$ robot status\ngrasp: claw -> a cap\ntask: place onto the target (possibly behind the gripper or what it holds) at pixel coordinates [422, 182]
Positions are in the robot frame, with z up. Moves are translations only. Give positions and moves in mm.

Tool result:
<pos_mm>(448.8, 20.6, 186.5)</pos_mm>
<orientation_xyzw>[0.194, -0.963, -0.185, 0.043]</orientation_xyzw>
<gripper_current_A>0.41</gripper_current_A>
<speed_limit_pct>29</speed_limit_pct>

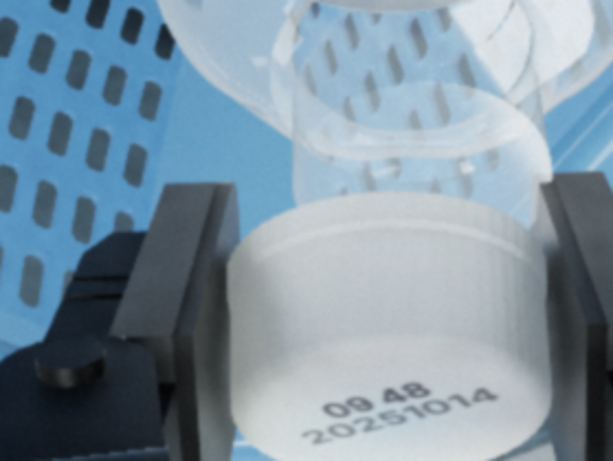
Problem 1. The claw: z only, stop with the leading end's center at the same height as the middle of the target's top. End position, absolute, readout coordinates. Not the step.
(448.8, 20.6, 180.8)
